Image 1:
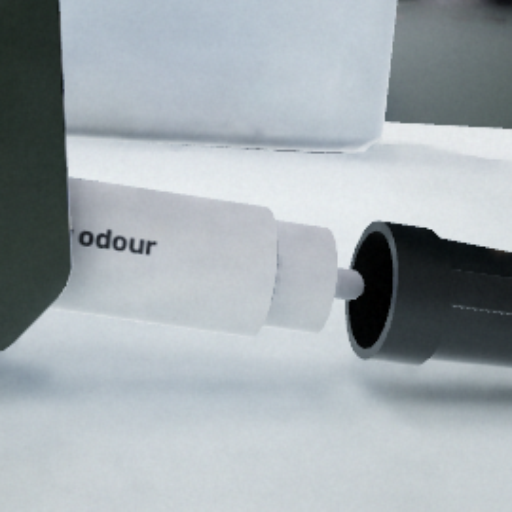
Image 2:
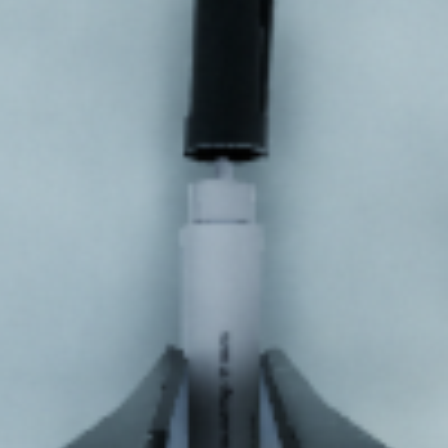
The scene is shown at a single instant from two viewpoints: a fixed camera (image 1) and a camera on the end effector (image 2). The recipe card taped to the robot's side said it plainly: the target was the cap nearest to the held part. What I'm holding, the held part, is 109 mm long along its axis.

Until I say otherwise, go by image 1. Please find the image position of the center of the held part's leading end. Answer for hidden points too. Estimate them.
[363, 286]
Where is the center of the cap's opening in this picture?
[370, 289]
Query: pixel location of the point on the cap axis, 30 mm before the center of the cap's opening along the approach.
[123, 252]
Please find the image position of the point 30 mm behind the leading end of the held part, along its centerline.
[118, 250]
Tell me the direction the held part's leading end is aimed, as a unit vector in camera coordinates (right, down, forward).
[0.98, 0.16, 0.10]
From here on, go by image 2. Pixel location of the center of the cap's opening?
[226, 154]
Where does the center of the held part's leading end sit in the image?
[223, 158]
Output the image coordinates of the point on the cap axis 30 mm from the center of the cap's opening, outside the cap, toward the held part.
[224, 312]
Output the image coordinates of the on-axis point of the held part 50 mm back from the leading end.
[223, 415]
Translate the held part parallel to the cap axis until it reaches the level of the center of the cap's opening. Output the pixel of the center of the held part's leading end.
[223, 154]
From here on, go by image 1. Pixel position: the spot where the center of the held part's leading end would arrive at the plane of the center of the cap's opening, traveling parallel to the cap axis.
[368, 287]
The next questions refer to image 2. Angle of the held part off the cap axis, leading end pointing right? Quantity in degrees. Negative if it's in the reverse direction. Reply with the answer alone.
-1
